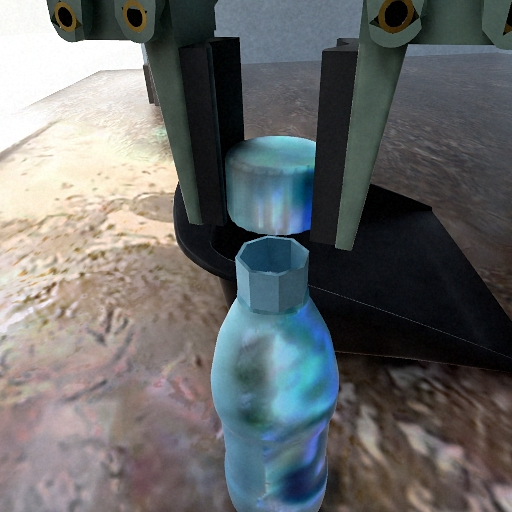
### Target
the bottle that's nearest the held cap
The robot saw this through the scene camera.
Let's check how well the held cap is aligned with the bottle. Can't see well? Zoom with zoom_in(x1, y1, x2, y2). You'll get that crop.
zoom_in(150, 60, 400, 310)
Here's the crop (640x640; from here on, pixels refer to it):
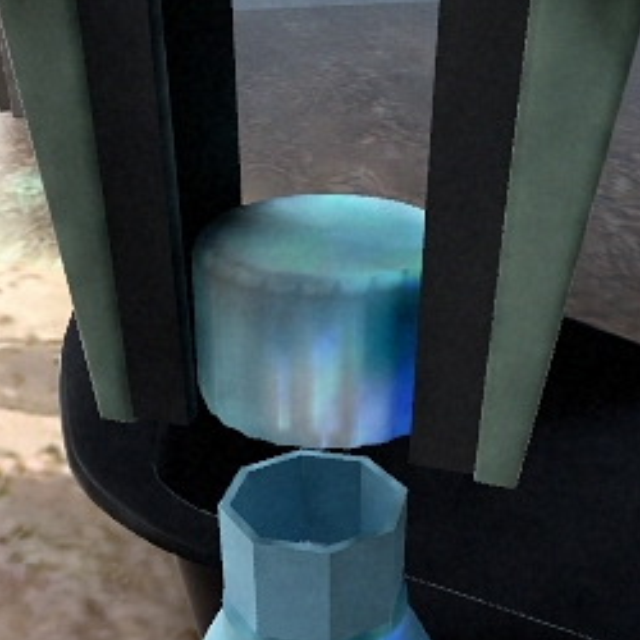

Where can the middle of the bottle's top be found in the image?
(313, 497)

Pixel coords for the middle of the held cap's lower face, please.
(324, 384)

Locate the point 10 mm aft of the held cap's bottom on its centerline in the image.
(325, 311)

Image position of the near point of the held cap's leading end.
(325, 450)

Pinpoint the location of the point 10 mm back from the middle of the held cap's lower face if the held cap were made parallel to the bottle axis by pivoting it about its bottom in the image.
(324, 310)

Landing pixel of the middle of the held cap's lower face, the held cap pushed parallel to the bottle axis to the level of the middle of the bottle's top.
(324, 506)

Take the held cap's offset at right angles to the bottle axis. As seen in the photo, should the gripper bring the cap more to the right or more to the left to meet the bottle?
It should bring it more to the left.

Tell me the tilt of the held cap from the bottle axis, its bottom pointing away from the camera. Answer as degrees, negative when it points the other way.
+1

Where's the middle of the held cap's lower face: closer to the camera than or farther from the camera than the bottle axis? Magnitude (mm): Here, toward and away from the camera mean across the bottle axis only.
2.4 mm closer

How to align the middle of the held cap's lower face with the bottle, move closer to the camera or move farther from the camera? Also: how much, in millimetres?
2.4 mm farther
